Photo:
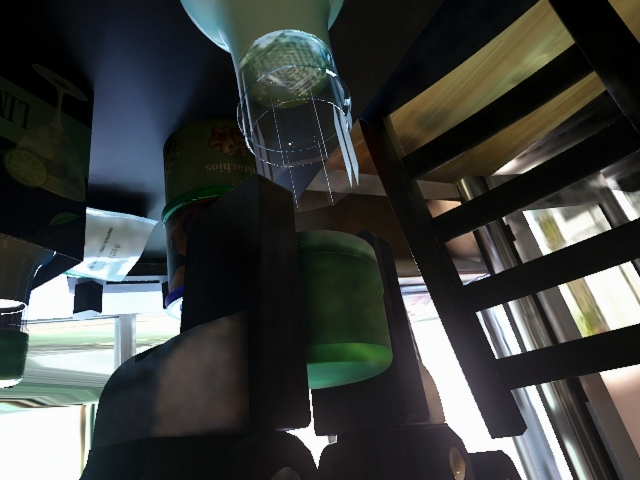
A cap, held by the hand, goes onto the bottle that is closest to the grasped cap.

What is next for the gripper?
Tilt the cap's rear end 4° right and 6° away from the camera, pivoting on its leading end. Shift the cap 3.7 mm right and 1.7 mm towards the camera. Then slide it straight on.
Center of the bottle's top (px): (311, 186)
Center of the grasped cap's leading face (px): (308, 264)
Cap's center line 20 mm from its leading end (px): (320, 373)
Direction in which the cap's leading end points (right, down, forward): [-0.11, -0.86, 0.49]
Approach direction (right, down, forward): [-0.19, -0.90, 0.39]
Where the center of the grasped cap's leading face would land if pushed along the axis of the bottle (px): (294, 194)
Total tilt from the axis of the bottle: 8°
